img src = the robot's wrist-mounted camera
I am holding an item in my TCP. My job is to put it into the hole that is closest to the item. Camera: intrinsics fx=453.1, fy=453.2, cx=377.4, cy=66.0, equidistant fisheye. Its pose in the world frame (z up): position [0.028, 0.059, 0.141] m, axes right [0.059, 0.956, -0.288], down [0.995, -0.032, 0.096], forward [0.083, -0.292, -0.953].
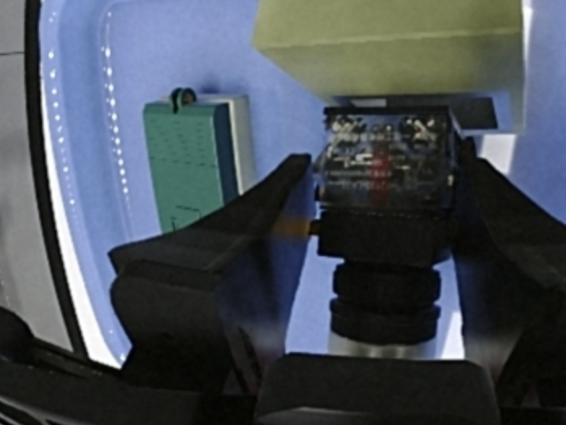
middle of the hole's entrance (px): (430, 116)
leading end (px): (398, 120)
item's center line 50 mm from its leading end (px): (385, 298)
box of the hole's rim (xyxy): [348, 96, 498, 130]
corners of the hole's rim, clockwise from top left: (348, 99), (491, 96), (498, 129), (384, 130)
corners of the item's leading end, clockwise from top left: (323, 106), (448, 104), (463, 131), (360, 131)
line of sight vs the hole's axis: 74 degrees
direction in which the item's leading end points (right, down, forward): [0.07, -0.94, 0.35]
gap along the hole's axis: 1.7 mm
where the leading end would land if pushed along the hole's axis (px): (398, 114)
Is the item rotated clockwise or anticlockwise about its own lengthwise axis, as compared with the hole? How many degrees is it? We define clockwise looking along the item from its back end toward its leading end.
clockwise, 1 degree
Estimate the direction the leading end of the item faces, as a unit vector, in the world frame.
[-0.90, 0.00, -0.44]
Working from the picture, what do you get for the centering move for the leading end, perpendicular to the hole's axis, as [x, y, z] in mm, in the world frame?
[1.0, 8.7, -1.9]
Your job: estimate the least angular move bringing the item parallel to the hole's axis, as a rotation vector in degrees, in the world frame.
[0, -1, 0]
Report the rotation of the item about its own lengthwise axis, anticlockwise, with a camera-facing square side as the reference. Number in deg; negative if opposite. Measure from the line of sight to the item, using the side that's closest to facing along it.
+15
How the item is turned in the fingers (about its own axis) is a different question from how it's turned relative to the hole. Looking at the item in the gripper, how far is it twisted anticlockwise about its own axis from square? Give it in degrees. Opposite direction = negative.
+15
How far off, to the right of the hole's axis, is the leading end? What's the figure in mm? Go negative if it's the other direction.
-9.0
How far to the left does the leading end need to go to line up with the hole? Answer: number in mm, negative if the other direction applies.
-9.0
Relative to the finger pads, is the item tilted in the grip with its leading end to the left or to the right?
right
